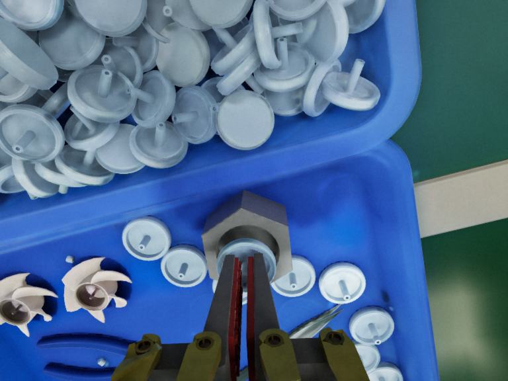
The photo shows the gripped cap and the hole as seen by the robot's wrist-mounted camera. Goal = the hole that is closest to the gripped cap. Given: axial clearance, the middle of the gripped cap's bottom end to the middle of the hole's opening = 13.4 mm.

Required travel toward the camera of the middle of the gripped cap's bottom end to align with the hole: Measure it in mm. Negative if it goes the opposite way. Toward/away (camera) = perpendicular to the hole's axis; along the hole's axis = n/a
-2.9

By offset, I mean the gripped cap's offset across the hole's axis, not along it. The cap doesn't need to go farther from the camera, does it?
Yes, it does.

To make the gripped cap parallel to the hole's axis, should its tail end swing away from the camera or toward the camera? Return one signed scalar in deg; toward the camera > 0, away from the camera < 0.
3

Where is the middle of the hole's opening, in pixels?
[247, 253]

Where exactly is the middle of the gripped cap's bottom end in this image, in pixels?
[246, 261]

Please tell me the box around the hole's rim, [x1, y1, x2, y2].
[215, 224, 279, 280]

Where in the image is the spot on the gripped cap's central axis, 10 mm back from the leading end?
[245, 273]

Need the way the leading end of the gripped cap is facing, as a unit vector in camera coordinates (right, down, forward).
[0.03, -0.40, 0.92]
